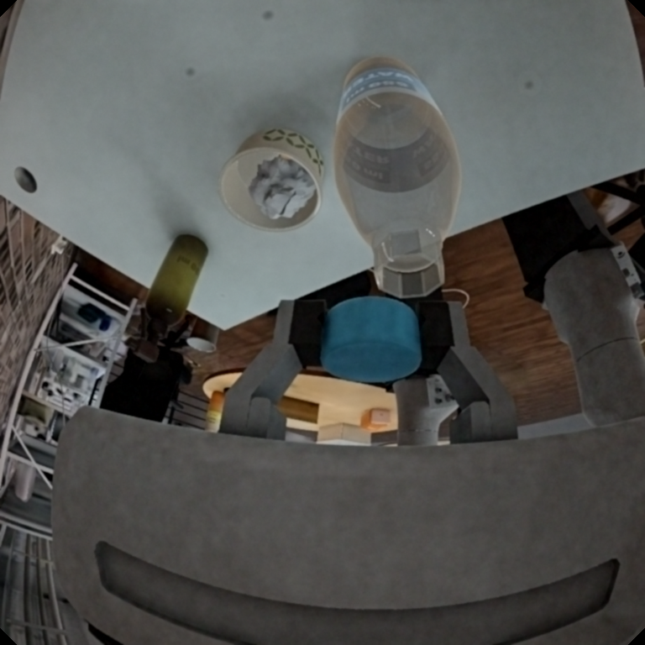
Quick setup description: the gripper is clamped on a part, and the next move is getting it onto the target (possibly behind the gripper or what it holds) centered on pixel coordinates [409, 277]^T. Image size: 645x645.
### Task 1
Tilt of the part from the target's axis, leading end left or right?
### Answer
Left
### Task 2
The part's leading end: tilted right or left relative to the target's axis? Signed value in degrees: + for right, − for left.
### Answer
-2
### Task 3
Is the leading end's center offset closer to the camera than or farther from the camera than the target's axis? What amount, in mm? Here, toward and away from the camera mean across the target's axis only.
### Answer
2.8 mm farther
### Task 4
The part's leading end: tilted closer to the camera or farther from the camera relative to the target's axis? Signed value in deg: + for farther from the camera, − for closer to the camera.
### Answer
2
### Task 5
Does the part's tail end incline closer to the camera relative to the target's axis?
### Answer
Yes
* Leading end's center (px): (370, 323)
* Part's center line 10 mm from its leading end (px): (371, 350)
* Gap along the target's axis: 16.4 mm
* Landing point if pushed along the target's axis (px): (371, 283)
